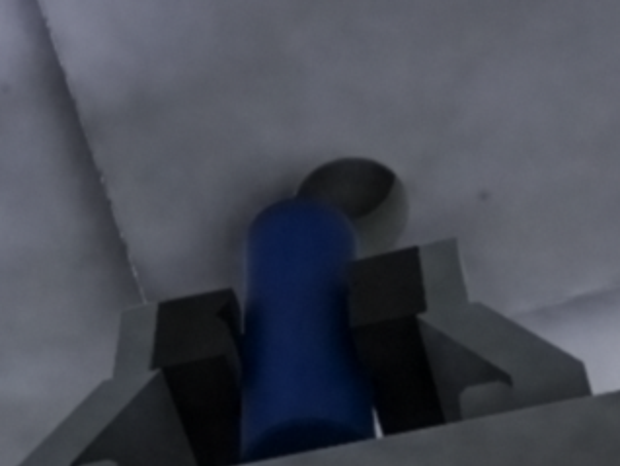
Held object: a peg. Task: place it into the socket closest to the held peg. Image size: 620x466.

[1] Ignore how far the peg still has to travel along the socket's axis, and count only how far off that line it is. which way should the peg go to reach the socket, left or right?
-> right
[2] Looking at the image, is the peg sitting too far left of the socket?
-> Yes
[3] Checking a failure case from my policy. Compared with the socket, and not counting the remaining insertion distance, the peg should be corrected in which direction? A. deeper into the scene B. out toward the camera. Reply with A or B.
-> B
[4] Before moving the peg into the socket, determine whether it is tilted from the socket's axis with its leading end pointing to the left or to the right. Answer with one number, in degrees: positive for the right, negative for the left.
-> 5
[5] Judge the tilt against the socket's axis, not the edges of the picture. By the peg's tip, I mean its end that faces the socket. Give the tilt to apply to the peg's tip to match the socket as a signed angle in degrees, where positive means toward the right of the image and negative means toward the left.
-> -5°
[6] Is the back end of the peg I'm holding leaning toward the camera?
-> No.
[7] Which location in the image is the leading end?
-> (301, 243)
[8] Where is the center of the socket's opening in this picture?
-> (350, 211)
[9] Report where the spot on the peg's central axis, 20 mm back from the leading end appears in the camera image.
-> (304, 327)
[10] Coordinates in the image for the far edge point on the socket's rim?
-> (361, 261)
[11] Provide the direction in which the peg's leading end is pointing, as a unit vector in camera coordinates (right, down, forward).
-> [0.05, -0.48, 0.87]
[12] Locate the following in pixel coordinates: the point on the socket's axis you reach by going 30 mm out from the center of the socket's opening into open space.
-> (377, 316)
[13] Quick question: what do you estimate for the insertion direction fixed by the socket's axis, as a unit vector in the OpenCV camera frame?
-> [-0.02, -0.39, 0.92]
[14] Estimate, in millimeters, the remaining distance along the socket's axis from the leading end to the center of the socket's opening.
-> 4.8 mm
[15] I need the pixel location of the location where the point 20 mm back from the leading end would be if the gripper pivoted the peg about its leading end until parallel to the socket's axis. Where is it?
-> (314, 314)
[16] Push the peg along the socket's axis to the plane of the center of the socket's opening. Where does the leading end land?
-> (298, 228)
